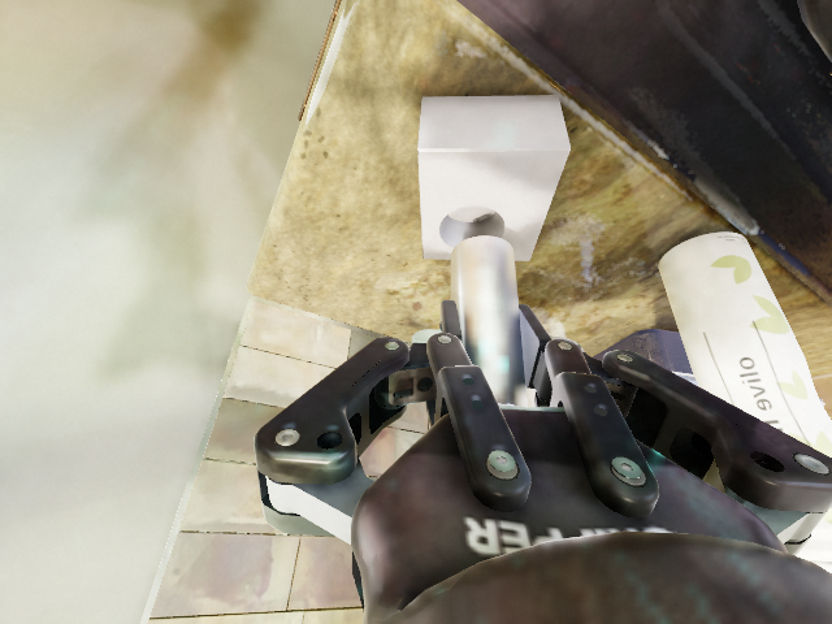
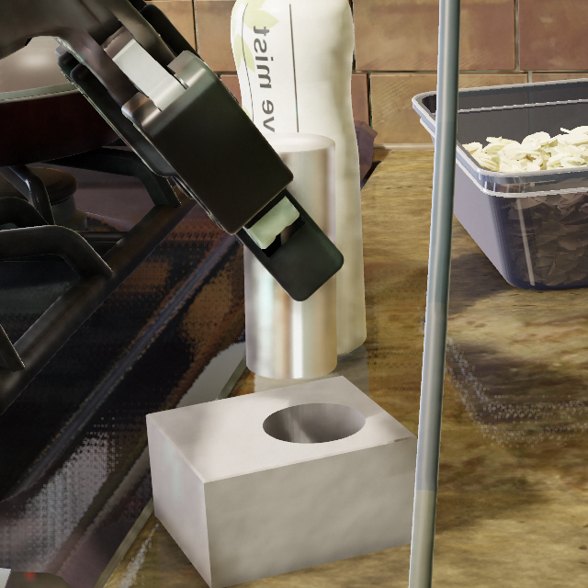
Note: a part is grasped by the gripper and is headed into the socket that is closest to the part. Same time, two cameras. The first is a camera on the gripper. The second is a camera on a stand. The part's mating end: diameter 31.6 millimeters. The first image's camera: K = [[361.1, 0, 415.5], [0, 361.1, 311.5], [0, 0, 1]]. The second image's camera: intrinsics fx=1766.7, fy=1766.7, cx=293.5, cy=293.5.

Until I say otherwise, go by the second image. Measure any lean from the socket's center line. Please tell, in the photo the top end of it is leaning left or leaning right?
right
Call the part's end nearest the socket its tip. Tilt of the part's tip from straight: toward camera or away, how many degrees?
Toward, 2°
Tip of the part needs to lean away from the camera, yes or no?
Yes
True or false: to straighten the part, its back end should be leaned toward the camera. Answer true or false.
true
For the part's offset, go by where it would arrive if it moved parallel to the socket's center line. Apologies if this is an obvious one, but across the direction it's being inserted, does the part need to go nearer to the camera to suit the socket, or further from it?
nearer
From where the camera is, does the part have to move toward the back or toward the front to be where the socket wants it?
front
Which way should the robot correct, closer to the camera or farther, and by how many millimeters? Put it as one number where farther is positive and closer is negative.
-2.1 mm
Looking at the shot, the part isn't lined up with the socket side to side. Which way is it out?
Left
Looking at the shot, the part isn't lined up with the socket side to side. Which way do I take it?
Right
